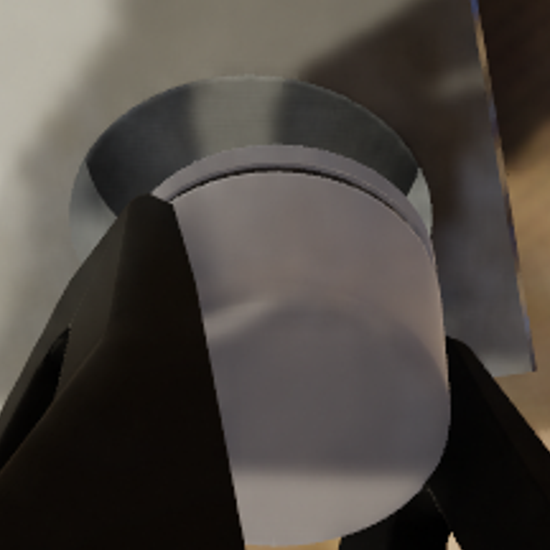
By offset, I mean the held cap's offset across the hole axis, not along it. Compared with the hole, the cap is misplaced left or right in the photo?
Right

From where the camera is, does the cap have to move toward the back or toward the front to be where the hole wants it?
front

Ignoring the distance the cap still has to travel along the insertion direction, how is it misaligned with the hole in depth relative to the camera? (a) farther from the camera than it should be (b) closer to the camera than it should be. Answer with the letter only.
a
